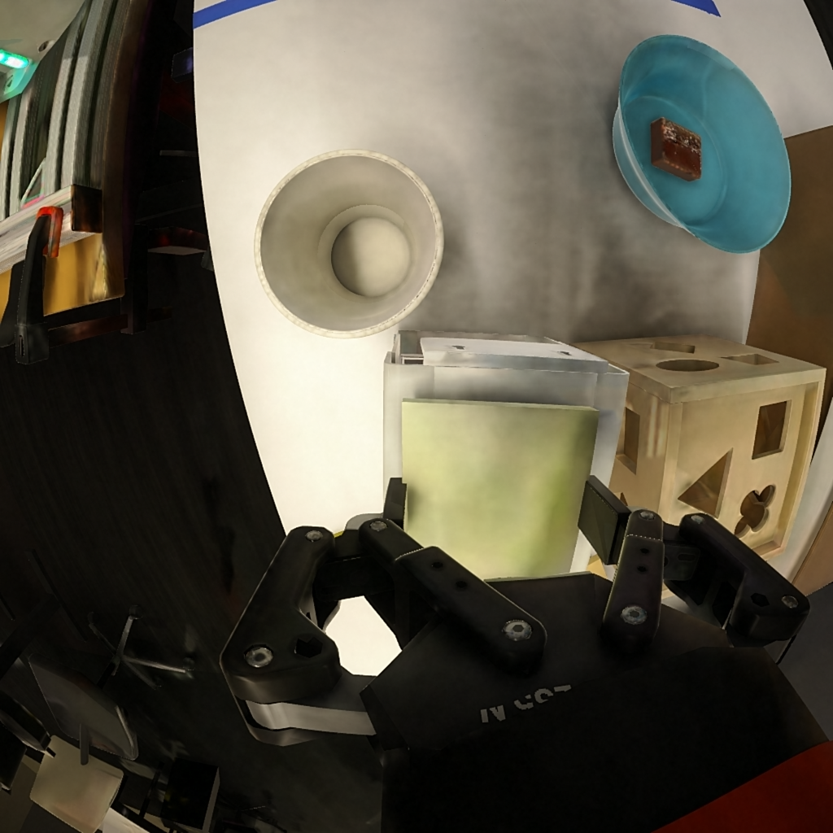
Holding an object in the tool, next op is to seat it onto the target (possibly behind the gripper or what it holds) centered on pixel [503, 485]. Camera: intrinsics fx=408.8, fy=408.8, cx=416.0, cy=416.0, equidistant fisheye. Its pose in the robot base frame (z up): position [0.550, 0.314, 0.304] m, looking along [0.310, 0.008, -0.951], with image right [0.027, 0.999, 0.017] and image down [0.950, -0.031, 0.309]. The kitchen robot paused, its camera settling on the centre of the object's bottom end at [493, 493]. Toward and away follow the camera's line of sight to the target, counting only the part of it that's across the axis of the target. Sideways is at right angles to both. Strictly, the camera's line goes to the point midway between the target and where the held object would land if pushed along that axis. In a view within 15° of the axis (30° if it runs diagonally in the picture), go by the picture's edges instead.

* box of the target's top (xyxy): [415, 351, 600, 585]
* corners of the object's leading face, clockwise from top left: [402, 397], [590, 399], [562, 565], [403, 571]
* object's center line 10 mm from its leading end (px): [498, 505]
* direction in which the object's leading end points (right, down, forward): [0.00, -0.29, 0.96]
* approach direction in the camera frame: [-0.02, -0.31, 0.95]
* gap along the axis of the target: 15.7 mm
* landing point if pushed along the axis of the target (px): [487, 476]
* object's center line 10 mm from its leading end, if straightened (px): [498, 505]
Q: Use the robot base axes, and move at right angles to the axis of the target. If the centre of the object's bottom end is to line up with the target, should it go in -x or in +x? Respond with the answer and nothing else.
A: +x
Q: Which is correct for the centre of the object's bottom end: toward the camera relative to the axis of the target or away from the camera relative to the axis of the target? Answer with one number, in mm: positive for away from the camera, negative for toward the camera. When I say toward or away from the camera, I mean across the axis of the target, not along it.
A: -7.8
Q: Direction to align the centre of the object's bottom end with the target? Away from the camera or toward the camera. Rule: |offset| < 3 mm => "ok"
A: away
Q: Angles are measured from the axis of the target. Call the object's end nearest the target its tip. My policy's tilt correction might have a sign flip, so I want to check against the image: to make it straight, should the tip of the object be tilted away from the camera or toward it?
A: The tip should be tilted toward the camera.
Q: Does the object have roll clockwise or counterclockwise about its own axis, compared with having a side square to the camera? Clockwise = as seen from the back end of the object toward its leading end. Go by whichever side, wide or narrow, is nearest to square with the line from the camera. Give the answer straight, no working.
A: clockwise
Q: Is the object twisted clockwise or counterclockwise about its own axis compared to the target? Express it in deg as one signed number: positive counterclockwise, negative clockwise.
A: +1
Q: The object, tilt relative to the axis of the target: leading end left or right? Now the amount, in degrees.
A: 0°
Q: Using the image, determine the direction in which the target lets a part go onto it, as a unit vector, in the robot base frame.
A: [0.00, 0.00, -1.00]
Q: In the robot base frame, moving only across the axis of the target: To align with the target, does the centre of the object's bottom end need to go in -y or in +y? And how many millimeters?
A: 8.0 mm +y
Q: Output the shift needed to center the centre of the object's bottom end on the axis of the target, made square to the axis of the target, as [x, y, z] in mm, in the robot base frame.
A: [5.0, 8.0, 0.0]
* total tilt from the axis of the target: 2°
